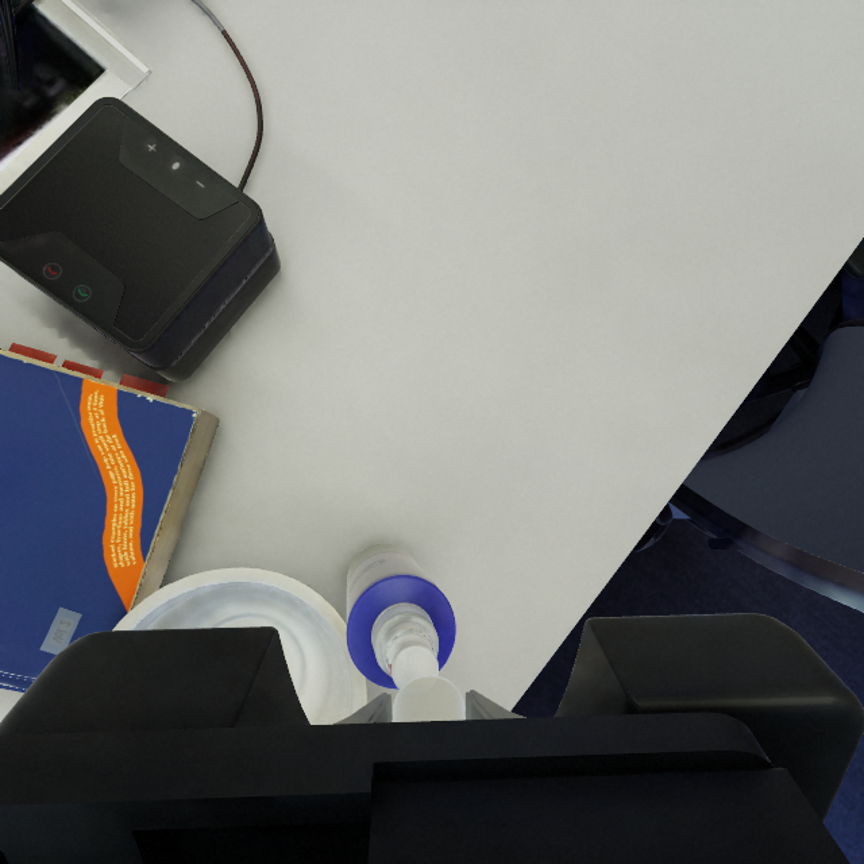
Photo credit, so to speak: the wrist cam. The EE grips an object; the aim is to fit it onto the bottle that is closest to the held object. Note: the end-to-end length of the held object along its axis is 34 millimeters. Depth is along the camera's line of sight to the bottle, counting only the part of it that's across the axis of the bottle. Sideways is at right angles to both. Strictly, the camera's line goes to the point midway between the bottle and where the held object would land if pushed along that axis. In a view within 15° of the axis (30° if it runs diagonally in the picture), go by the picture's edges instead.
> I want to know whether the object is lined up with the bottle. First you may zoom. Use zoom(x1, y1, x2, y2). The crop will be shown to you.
zoom(350, 610, 530, 790)
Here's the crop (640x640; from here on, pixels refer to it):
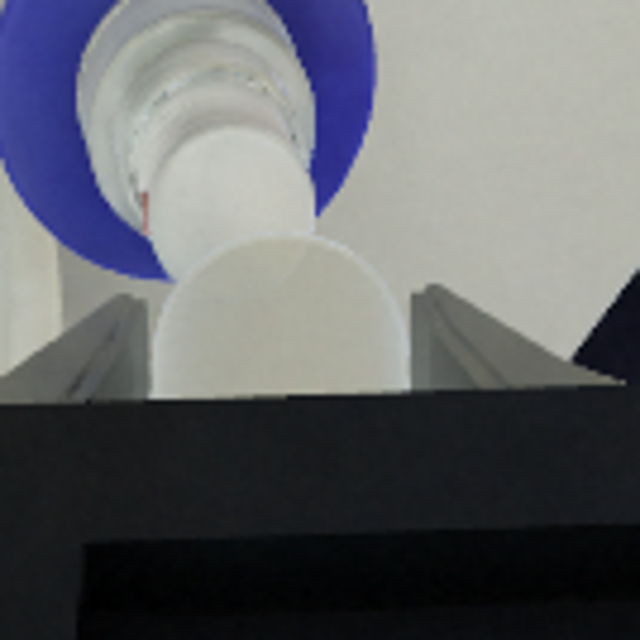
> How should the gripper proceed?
Swing the object's back end 10° right and 4° towards the camera, pivoting on its leading end. Shift the object 2.1 mm towards the camera. Then slide it straight on.
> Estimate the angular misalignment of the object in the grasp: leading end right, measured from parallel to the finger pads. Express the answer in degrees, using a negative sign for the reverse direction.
0
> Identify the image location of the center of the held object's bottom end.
[280, 358]
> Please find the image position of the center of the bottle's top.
[233, 215]
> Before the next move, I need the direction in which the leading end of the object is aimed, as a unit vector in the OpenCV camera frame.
[-0.02, -0.02, 1.00]
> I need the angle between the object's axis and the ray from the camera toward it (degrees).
29°
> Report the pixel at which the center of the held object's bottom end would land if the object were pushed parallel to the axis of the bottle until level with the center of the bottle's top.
[236, 237]
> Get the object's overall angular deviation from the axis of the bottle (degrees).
11°
